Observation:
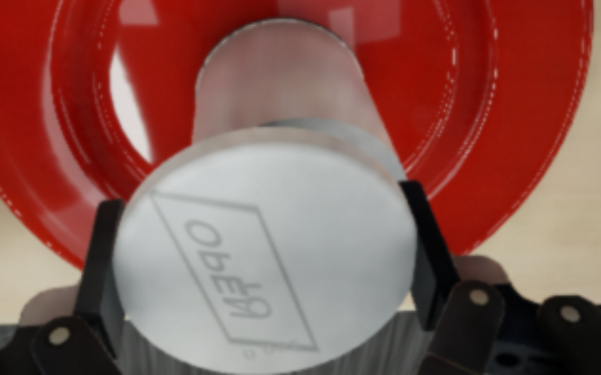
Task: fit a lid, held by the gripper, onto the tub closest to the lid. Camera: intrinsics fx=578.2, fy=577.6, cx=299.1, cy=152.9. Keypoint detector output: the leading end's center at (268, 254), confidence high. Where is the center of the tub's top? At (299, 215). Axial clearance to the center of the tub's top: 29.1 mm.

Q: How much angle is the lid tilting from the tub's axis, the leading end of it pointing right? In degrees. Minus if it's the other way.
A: -1
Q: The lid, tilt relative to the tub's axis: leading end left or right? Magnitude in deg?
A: left, 1°
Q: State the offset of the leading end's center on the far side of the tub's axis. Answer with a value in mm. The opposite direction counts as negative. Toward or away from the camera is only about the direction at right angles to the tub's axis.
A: -12.0
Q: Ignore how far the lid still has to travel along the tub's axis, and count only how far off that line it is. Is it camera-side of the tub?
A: Yes.
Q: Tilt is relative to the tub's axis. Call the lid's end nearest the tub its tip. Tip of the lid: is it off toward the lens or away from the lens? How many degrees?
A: Away from the lens, 2°
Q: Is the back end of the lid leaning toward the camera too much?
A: Yes
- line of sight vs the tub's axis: 40°
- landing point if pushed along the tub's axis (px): (262, 190)
